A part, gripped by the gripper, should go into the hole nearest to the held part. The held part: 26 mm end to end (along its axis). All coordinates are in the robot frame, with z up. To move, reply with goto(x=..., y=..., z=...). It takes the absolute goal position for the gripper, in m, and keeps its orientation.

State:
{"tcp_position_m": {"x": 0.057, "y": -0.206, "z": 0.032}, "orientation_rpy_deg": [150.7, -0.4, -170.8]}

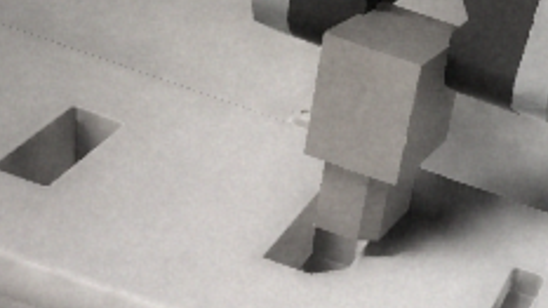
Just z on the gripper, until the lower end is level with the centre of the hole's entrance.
goto(x=0.057, y=-0.206, z=0.030)
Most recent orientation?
[150.7, -0.4, -170.8]
